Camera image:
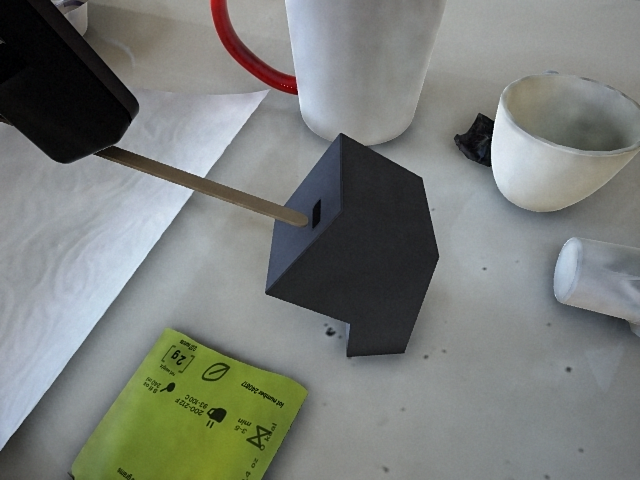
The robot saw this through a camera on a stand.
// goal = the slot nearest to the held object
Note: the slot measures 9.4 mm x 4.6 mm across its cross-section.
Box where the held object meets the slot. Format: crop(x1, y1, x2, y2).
crop(200, 160, 330, 290)
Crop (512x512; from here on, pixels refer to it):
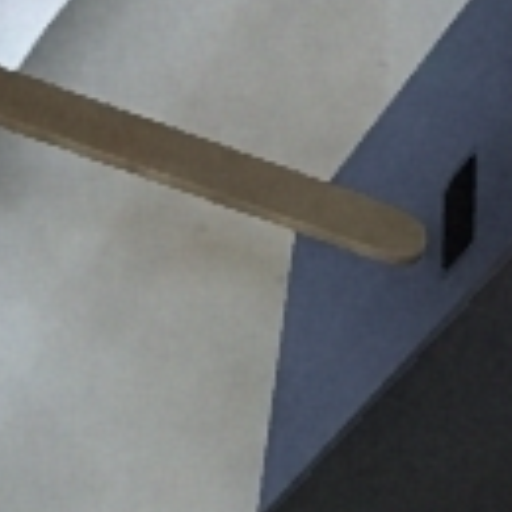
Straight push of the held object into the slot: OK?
Not yet. Tilt the held object's tail end 4 degrees up in the image and 9 degrees toward the camera, pivoting on its leading end. Twist it 8 degrees clockwise, as seen from its tail end. Move the held object 3.2 mm up in the image. Then push it straight in.
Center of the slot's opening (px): [458, 213]
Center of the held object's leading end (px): [423, 245]
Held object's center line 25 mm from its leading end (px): [87, 125]
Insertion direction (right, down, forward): [0.85, 0.37, 0.38]
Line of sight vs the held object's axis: 80 degrees
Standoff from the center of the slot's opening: 1.2 mm
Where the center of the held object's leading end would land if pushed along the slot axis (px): [438, 252]
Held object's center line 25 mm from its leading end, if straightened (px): [100, 102]
